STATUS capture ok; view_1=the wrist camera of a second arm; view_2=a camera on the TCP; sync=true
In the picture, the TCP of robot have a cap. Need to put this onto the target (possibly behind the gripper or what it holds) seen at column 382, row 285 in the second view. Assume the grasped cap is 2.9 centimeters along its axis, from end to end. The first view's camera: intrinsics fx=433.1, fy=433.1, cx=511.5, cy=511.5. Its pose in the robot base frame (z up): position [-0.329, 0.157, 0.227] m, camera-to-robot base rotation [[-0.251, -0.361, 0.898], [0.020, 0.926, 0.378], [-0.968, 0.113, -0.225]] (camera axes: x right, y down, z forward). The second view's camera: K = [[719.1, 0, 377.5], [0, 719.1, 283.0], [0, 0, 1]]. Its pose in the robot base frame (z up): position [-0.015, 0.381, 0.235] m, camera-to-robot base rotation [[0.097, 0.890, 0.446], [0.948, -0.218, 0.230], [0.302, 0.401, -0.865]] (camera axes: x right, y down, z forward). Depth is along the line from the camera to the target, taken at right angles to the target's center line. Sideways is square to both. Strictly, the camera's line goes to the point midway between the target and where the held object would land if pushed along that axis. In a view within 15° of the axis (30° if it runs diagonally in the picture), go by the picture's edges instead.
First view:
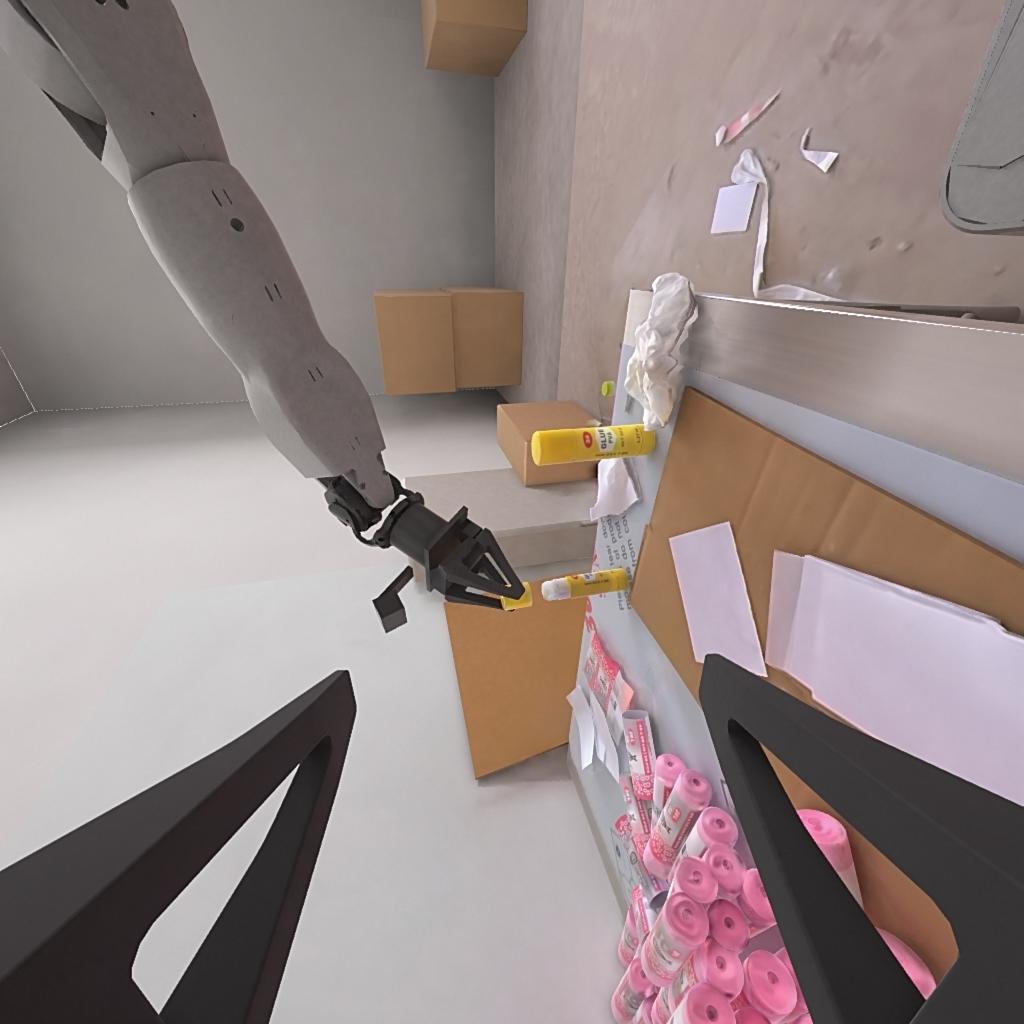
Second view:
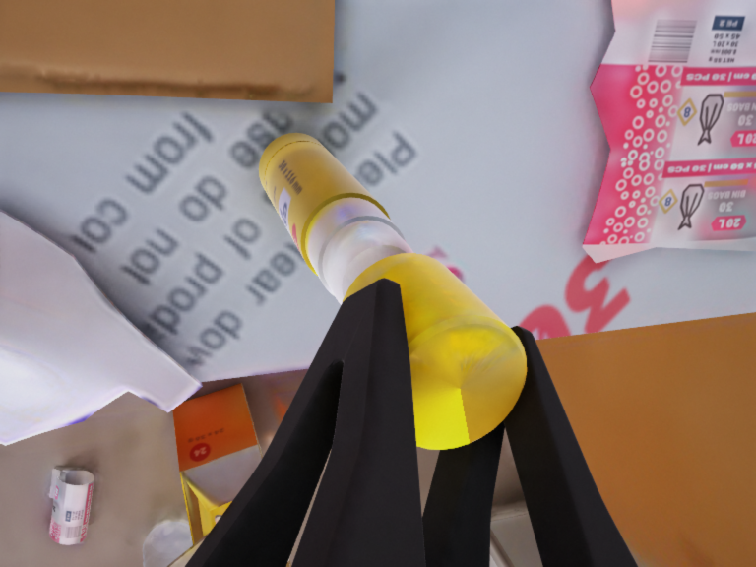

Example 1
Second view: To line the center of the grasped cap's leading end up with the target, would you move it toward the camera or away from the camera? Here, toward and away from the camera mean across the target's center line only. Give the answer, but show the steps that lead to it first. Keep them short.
The second view: leading end at (401,313), target at (382,285)
The first view: leading end at (528,593), target at (543,591)
Let g be the gap along the axis, d the offset away from the second view's camera, and s the offset to the right in the second view
s ≈ -0.4 mm
In the second view it looks 6.7 mm out along the axis: 0.51 g + 0.86 d = 6.7
In the first view it looks 15.6 mm out along the axis: 0.96 g + 0.27 d + 0.03 s = 15.6
Solving: g = 16.9 mm, d = -2.2 mm
=> Away

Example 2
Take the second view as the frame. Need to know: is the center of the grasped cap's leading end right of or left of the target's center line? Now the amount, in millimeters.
Left, 0.4 mm

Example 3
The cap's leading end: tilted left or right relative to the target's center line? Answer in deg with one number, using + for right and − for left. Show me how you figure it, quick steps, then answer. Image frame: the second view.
Leading end at (401,313)
20 mm back along its center line: (439,361)
If it were straight, that would be at (438,362)
The difference has a component of 1.1 px right
At about 5.67 px/mm, that's 1.1 / 5.67 = 0.2 mm
Its back end leans asin(0.2 / 20) = 1° that way, so its leading end points left
=> -1

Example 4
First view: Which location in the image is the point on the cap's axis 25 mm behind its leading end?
(506,597)

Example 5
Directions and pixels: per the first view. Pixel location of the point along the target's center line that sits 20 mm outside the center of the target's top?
(525,594)

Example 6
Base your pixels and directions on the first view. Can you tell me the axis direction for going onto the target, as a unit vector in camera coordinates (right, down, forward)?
[0.97, -0.11, 0.23]

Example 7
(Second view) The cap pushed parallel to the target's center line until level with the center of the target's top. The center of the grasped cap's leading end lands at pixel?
(376,279)

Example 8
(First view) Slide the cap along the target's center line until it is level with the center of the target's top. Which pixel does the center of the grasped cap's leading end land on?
(543,591)

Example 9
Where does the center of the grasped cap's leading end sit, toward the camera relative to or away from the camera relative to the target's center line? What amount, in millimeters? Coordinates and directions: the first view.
Toward, 2.1 mm

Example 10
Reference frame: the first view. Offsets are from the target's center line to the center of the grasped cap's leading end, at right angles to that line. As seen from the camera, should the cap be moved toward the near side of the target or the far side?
far
